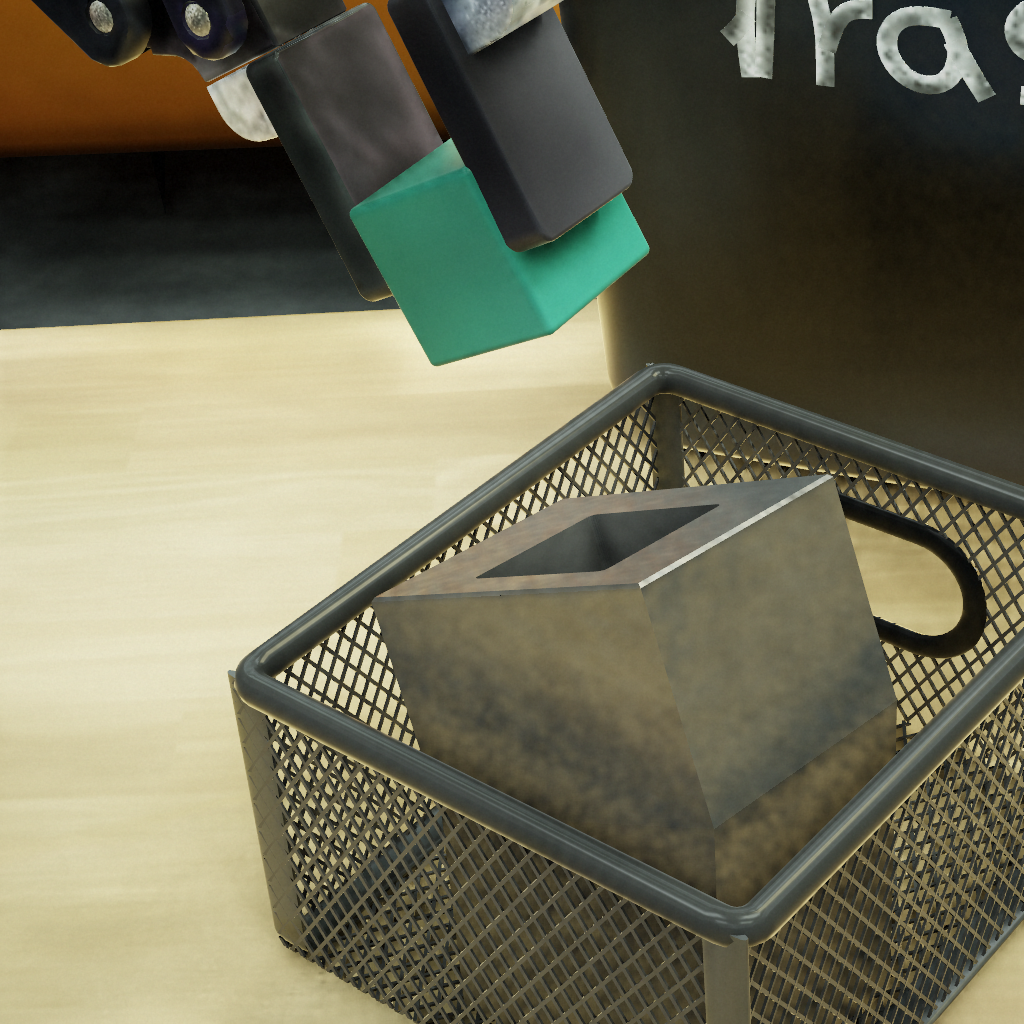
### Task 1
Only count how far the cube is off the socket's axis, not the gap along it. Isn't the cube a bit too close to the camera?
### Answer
Yes

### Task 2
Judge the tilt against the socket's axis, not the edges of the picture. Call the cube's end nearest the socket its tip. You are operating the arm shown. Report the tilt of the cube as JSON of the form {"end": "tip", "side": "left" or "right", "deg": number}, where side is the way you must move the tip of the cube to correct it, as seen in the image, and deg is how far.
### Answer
{"end": "tip", "side": "left", "deg": 11}

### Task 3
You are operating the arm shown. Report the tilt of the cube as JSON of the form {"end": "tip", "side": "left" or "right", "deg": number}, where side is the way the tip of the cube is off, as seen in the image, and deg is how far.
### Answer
{"end": "tip", "side": "right", "deg": 11}

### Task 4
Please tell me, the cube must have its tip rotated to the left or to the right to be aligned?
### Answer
To the left.

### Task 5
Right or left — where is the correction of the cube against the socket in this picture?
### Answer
Left

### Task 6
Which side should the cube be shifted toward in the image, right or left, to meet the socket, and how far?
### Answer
Left, 2.2 mm

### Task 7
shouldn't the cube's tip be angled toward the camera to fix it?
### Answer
yes
